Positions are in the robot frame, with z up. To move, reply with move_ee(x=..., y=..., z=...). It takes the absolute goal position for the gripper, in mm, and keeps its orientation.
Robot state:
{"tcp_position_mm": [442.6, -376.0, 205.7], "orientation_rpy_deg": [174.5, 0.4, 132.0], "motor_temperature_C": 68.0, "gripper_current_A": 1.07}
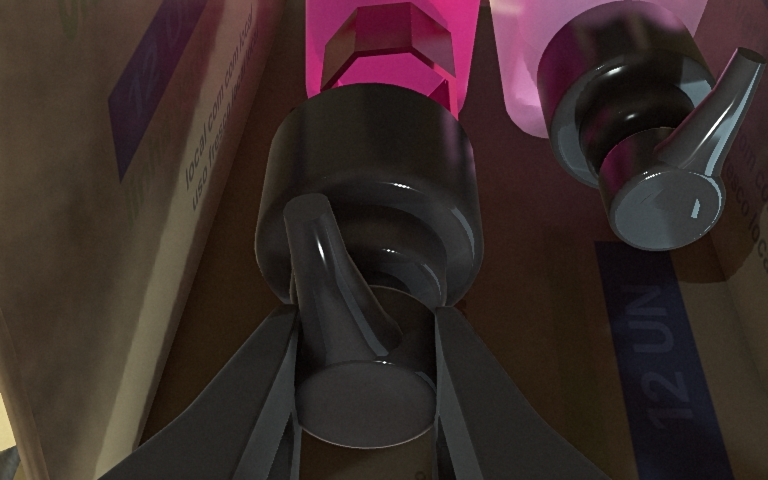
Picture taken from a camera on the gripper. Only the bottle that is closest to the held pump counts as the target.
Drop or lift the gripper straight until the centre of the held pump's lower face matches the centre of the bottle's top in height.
move_ee(x=442.6, y=-376.0, z=173.6)
